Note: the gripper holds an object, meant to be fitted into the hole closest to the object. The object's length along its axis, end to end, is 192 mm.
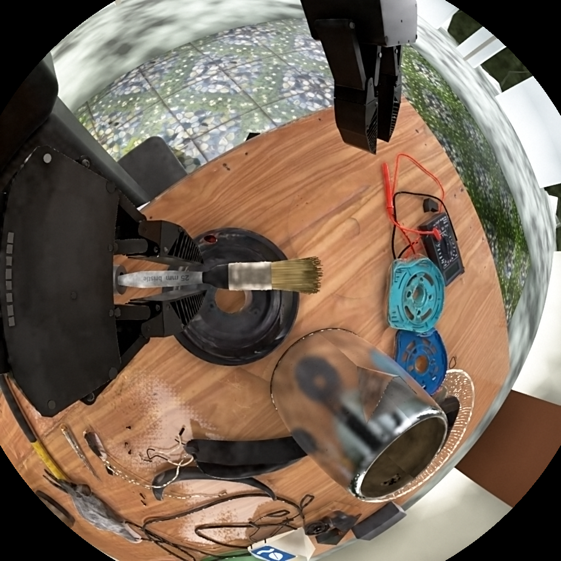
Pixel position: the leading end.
(119, 280)
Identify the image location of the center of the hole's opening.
(121, 279)
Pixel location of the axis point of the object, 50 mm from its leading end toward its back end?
(159, 278)
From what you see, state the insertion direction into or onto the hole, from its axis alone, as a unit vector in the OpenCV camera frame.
[-0.98, 0.02, -0.21]
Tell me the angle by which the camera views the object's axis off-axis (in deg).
47°
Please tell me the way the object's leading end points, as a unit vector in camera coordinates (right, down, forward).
[-1.00, 0.02, 0.03]
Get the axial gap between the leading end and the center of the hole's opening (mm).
1 mm
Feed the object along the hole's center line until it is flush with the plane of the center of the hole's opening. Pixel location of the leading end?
(118, 280)
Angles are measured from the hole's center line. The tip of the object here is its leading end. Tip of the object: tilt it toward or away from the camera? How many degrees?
Toward, 14°
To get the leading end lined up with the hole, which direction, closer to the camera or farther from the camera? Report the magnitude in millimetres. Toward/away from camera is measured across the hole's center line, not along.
Can't tell exactly from this view: somewhere between 0 mm and 10 mm farther. A closer look or another angle would help.
